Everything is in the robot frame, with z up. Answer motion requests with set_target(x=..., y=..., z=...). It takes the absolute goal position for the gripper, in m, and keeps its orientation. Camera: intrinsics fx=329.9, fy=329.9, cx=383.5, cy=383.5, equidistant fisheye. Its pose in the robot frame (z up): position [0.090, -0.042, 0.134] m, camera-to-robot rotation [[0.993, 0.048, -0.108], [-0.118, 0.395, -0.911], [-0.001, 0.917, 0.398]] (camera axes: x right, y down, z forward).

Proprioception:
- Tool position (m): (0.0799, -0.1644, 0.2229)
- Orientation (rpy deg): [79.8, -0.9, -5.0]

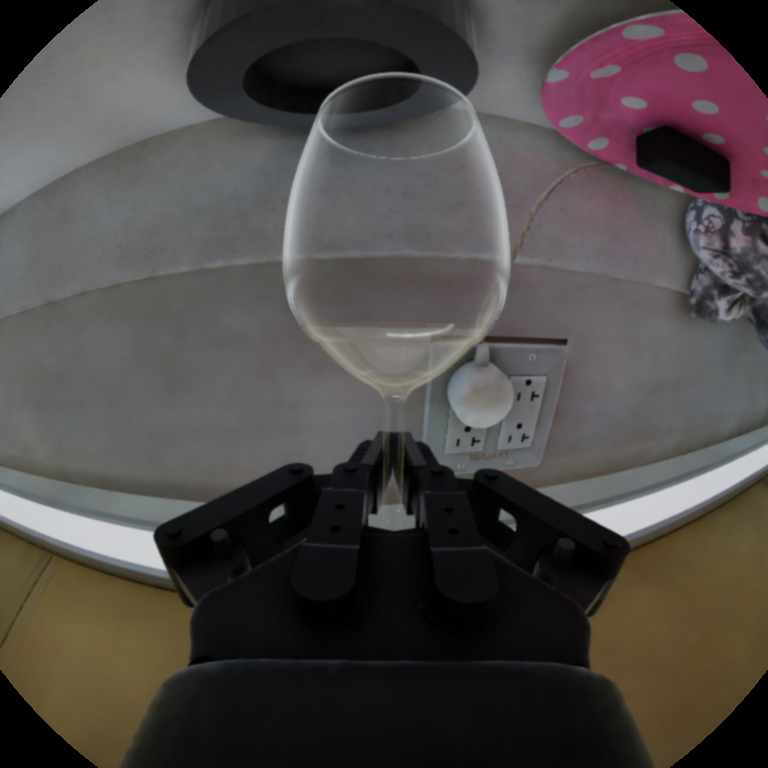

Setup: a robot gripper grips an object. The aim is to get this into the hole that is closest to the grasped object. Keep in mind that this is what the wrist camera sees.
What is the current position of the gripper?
(0.0799, -0.1644, 0.2229)
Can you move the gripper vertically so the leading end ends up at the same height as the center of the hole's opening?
set_target(x=0.0799, y=-0.1644, z=0.2050)
